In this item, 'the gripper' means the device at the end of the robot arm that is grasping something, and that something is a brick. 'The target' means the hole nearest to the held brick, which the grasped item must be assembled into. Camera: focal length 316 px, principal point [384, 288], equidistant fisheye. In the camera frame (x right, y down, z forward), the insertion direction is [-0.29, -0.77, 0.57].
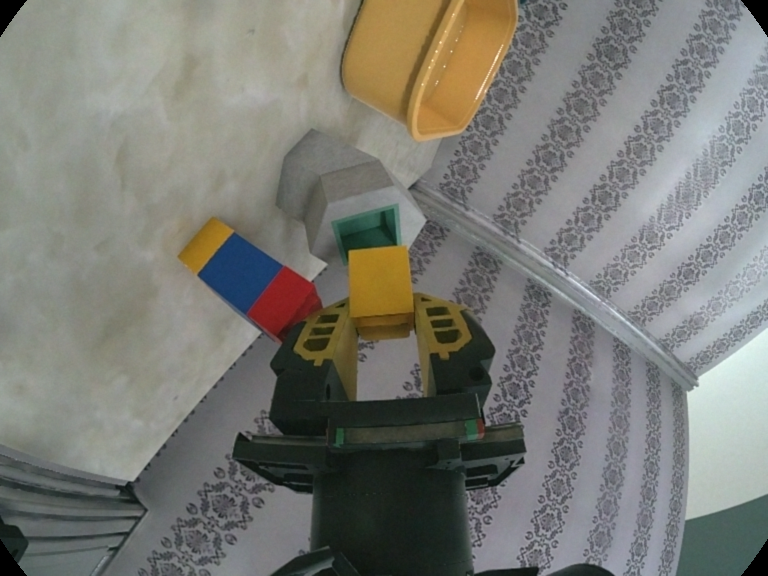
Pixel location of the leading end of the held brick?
[380, 261]
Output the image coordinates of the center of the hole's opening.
[369, 236]
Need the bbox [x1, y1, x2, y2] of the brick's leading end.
[348, 245, 407, 276]
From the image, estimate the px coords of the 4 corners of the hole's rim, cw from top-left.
[336, 223], [394, 208], [397, 247], [347, 262]
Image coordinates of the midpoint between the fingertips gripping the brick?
[384, 301]
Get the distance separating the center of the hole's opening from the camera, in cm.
20.2 cm
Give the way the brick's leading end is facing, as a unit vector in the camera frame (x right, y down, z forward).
[-0.06, -0.91, 0.42]
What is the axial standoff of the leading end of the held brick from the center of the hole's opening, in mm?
24.4 mm
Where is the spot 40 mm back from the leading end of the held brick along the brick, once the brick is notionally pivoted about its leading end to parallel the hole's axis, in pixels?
[402, 318]
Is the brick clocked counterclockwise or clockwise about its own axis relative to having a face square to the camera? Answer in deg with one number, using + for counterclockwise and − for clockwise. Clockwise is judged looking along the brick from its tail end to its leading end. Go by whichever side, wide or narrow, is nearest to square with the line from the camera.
+3
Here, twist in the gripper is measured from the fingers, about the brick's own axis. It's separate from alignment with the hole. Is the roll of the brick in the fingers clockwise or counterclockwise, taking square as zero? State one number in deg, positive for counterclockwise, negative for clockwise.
0
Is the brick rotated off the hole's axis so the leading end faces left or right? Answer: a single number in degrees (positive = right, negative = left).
+15
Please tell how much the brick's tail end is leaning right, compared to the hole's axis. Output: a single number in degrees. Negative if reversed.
-15
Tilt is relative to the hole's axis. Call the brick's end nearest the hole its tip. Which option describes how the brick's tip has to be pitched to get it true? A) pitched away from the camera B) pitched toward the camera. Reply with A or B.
A
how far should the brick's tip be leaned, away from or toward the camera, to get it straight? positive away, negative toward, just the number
+9°
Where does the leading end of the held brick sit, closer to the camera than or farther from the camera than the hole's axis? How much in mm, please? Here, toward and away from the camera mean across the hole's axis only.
Closer, 1.8 mm
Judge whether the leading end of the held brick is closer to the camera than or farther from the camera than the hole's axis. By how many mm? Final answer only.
Closer, 1.8 mm
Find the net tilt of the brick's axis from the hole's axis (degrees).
18°
